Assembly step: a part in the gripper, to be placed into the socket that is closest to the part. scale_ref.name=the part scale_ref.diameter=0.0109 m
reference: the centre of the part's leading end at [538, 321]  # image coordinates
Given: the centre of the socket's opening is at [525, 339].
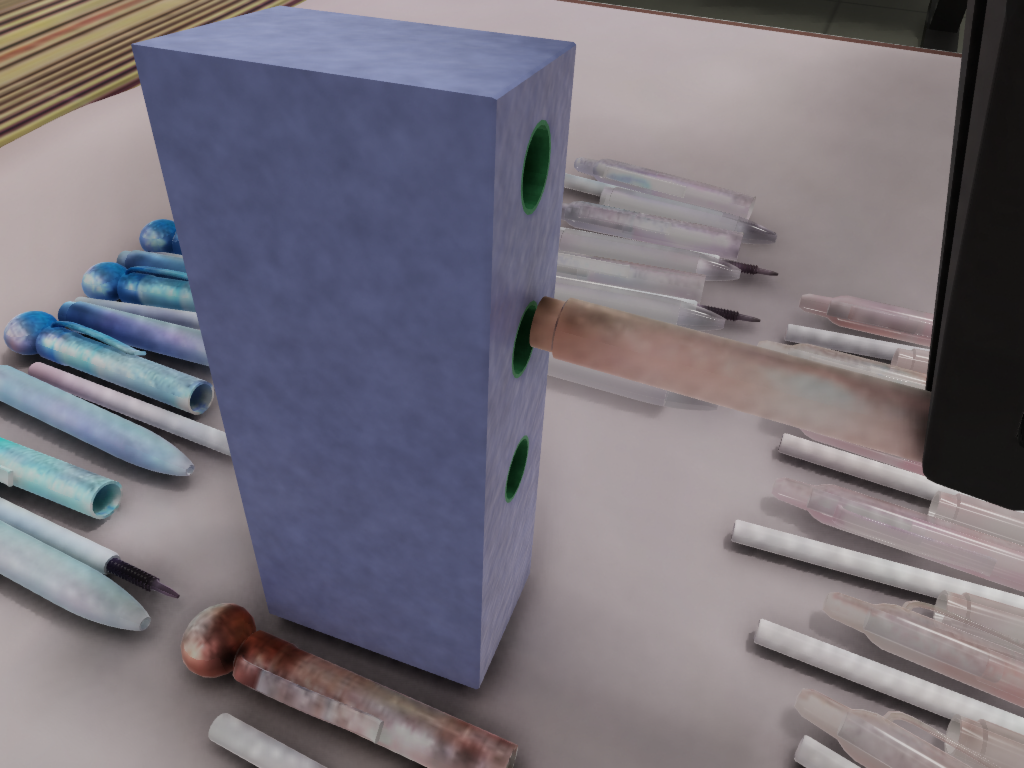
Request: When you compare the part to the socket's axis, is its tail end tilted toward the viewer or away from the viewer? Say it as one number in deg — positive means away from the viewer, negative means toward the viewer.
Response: 0

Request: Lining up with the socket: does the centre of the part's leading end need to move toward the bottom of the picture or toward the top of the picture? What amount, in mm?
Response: 3.6 mm down

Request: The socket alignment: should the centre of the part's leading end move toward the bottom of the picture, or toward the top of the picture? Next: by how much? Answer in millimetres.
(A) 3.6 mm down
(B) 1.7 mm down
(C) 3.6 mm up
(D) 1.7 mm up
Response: A

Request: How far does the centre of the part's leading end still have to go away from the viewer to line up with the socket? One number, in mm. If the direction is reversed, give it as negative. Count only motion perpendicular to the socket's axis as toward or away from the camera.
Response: +0.7

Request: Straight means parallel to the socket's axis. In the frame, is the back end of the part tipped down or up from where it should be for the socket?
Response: down

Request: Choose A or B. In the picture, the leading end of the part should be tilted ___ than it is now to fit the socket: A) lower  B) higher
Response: A
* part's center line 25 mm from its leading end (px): [679, 360]
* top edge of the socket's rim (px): [533, 304]
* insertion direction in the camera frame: [-0.94, -0.24, 0.25]
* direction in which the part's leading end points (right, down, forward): [-0.93, -0.28, 0.25]
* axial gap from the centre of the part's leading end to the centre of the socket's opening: 1.8 mm
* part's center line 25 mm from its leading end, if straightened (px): [680, 353]
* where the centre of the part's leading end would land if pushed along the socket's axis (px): [529, 319]
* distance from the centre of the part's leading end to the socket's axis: 3.7 mm
